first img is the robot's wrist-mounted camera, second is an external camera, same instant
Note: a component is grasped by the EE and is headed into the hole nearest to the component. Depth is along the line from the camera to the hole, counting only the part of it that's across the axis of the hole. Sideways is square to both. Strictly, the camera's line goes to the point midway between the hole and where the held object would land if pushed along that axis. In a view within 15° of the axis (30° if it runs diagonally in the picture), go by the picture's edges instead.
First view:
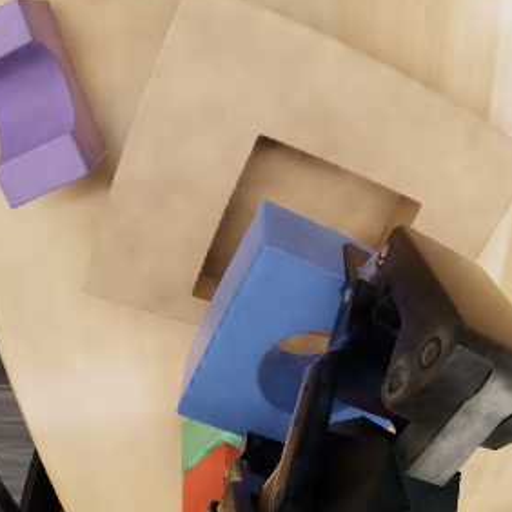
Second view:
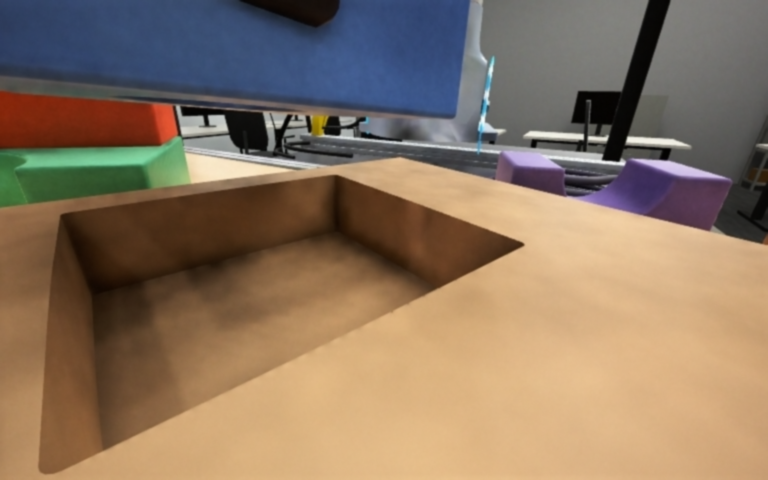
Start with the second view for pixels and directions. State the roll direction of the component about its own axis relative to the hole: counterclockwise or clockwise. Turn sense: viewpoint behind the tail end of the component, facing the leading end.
clockwise
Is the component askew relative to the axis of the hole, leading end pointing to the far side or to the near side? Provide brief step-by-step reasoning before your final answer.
If it were straight, the component would be seen about 87° from end-on
It's seen about 92° from end-on
Its tail end leans 92 - 87 = 5° to the far side, so its leading end points to the near side
Final answer: near side
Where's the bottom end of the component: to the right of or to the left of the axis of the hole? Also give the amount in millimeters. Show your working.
Leading end at (218, 105), hole at (282, 228)
Gap along the axis ≈ 24.9 mm
Pushed straight in, it lands at (234, 210)
Its miss has a component of 45.2 px left
Scale that way ≈ 4.44 px/mm
Offset = 45.2 / 4.44 = 10.2 mm
Final answer: left, 10.2 mm
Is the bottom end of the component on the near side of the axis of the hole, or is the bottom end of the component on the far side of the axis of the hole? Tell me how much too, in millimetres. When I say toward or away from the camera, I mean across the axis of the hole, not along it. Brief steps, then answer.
The second view: leading end at (218, 105), hole at (282, 228)
The first view: leading end at (308, 316), hole at (306, 249)
Let g be the gap along the axis, d the offset away from the second view's camera, and s the offset to the right in the second view
s ≈ -10.2 mm
In the second view it looks 28.4 mm out along the axis: 0.93 g + 0.37 d + 0.03 s = 28.4
In the first view it looks -8.9 mm across the axis (right is positive): -0.89 d - 0.45 s = -8.9
Solving: g = 24.8 mm, d = 15.2 mm
Final answer: far side, 15.2 mm
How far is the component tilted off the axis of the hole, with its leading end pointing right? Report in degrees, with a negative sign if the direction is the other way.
-4
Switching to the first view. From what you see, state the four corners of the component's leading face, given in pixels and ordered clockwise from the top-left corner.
(263, 196), (436, 279), (342, 408), (186, 352)
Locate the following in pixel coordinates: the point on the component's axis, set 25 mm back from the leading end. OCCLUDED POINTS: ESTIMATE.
(312, 354)
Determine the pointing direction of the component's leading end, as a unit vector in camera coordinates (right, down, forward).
[-0.07, -0.56, 0.82]
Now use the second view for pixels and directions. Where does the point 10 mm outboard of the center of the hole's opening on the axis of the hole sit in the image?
(278, 184)
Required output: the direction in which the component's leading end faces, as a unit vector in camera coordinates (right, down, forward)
[-0.06, 0.95, 0.32]
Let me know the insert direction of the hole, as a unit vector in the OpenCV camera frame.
[-0.03, 0.91, 0.41]
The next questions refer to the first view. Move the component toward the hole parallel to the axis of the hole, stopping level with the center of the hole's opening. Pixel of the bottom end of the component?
(298, 286)
